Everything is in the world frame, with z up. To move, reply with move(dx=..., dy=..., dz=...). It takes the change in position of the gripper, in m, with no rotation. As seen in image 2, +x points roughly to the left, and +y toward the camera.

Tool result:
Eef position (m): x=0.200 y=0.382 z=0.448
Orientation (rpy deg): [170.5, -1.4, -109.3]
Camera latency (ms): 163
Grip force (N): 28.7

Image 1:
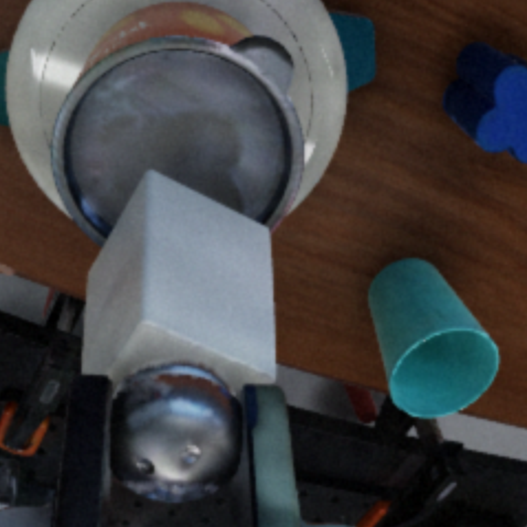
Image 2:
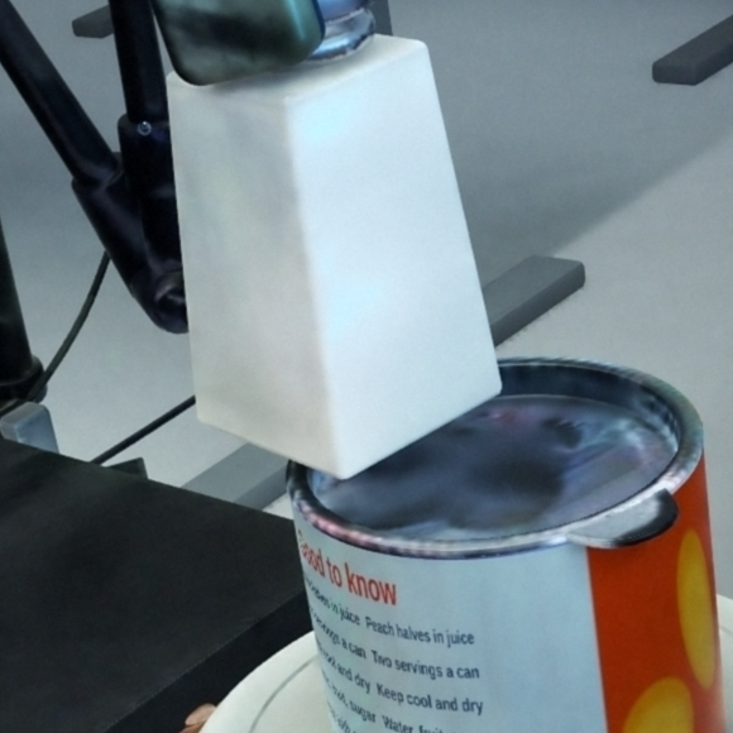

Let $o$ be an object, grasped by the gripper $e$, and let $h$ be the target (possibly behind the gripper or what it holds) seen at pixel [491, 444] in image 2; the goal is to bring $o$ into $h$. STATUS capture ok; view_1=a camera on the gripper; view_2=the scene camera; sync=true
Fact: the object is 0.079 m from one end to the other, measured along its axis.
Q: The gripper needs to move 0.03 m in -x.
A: move(dx=-0.030, dy=0.000, dz=0.000)

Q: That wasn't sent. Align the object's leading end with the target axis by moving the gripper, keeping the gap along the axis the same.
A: move(dx=-0.022, dy=0.006, dz=0.000)

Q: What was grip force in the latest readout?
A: 28.7 N
